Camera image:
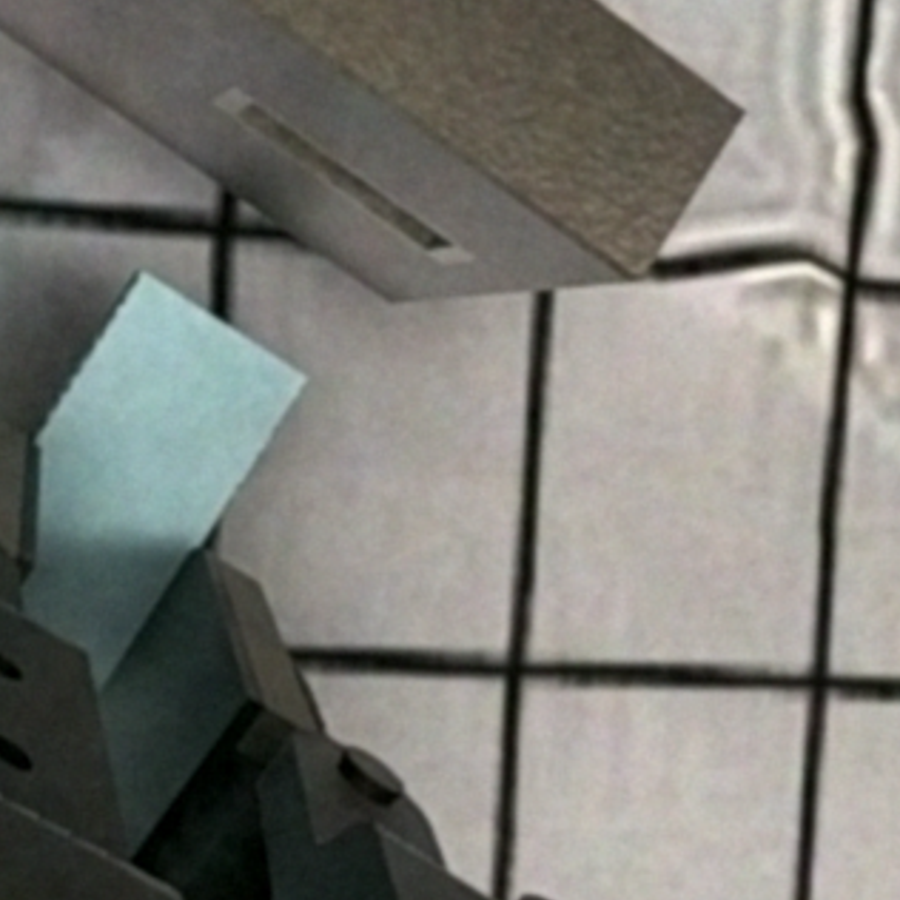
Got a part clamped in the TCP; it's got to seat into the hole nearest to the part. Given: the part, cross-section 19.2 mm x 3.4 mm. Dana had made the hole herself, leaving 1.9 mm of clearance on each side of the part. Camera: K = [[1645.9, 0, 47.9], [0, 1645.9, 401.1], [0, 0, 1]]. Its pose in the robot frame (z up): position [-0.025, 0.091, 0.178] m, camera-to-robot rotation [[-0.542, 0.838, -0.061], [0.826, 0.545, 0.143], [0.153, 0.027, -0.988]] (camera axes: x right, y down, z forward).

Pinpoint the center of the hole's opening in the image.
(342, 179)
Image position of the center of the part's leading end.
(222, 323)
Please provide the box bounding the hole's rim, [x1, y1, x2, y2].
[231, 102, 455, 250]
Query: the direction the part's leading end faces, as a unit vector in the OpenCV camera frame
[0.53, -0.84, -0.04]
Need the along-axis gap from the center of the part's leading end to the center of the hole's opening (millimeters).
17 mm
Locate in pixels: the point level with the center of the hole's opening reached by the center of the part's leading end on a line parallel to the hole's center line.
(315, 179)
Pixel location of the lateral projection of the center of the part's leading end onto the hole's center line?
(247, 328)
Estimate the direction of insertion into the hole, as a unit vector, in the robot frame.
[-1.00, 0.00, 0.00]
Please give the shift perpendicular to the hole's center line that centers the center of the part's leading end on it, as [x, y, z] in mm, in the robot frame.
[0.0, 1.0, 5.6]
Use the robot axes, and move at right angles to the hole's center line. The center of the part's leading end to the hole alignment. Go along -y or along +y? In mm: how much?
+y, 1 mm
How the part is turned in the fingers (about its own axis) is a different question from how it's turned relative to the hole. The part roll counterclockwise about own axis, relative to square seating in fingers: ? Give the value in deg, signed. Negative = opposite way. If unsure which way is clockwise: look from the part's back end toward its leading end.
-2
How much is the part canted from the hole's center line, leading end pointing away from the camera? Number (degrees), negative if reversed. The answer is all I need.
-6
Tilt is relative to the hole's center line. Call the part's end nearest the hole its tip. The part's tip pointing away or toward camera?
toward
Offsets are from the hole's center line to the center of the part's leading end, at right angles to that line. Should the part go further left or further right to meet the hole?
right
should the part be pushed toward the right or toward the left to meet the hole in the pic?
toward the right
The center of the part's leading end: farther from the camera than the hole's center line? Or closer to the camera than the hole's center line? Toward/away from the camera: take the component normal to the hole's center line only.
farther
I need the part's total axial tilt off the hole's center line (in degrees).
6°
